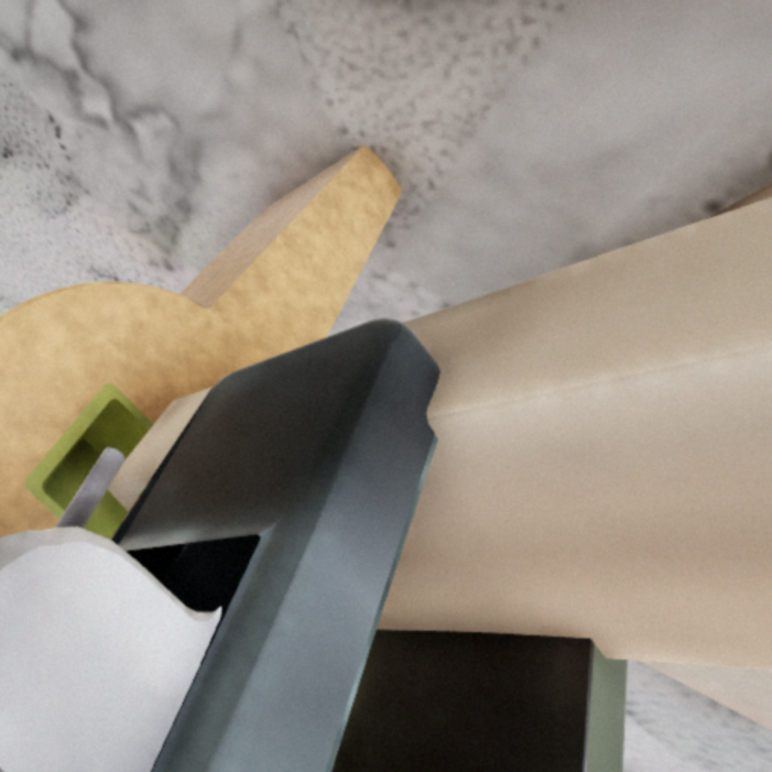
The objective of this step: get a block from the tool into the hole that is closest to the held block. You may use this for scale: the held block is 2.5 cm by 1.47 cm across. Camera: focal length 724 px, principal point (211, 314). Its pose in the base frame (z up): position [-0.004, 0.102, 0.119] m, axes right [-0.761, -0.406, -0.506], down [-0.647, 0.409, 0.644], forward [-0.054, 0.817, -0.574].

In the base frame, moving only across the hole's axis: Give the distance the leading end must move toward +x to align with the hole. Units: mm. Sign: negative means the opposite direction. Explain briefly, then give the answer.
Move toward the bottom of the picture ≈ -1.8 mm, along [-0.70, 0.14, 0.70]
Move away from the viewer ≈ -2.0 mm, along [-0.69, 0.14, -0.71]
x: -1.8 × -0.7 + -2.0 × -0.69 = 2.6 mm
=> 2.6

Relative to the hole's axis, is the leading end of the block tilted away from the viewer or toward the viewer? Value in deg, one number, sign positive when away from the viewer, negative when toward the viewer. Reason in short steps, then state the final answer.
If it were straight, the block would be seen about 33° from end-on
It's seen about 37° from end-on
Its rear end leans 37 - 33 = 4° away from the viewer, so its leading end points toward the viewer
=> -4

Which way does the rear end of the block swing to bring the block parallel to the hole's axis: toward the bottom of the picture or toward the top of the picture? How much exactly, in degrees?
down, 1°

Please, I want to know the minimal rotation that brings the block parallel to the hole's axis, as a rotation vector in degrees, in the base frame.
[-4, 1, 3]

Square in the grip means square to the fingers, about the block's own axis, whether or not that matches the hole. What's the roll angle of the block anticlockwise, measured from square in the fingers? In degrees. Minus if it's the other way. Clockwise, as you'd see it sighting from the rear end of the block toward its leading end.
-2

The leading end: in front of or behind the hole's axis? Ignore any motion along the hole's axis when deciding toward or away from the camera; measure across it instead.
behind
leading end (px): (205, 514)
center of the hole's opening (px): (148, 506)
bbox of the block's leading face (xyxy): [101, 398, 292, 636]
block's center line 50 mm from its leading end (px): (642, 458)
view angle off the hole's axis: 29°
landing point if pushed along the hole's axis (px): (163, 519)
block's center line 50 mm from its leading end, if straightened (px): (615, 470)
